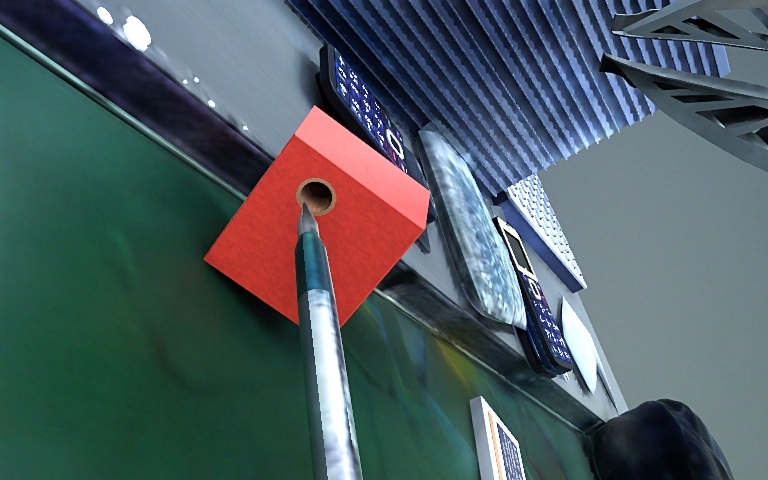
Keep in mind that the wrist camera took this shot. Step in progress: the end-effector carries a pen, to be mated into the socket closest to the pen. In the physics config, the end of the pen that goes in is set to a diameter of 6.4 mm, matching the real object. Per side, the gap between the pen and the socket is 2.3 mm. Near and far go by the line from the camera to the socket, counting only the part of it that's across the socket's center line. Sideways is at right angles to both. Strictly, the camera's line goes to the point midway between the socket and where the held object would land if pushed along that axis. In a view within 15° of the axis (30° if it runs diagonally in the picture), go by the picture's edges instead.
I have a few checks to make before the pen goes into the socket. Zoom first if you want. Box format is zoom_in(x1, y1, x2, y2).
zoom_in(220, 130, 340, 250)
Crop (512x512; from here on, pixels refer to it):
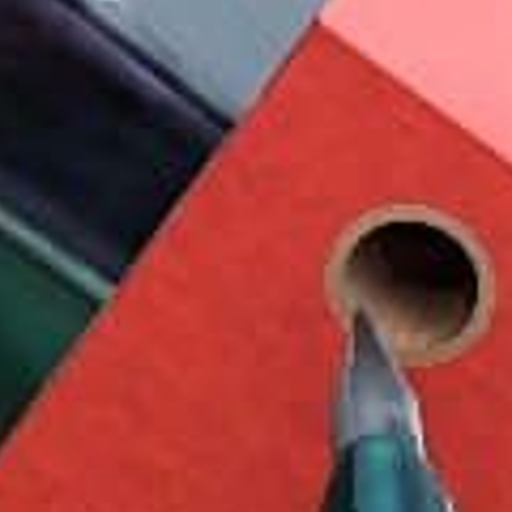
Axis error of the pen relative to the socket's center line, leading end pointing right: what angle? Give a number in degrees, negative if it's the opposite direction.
-17.1
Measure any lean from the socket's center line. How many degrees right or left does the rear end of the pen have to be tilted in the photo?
17.1° left.
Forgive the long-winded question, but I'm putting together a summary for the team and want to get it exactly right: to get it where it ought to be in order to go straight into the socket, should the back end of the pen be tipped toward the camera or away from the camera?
Toward
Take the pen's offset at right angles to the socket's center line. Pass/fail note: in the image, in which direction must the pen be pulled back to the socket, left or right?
Right
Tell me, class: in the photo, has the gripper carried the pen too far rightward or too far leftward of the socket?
It has carried it too far leftward.
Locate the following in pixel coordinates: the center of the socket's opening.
[410, 285]
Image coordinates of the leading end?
[359, 310]
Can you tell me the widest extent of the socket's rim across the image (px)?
140 px
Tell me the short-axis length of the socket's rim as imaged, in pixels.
127 px
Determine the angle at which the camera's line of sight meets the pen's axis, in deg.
31.4 degrees
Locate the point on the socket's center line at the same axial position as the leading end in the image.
[387, 333]
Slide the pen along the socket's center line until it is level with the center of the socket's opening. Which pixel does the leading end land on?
[384, 264]
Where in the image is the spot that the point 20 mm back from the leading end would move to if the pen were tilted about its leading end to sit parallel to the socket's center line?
[308, 409]
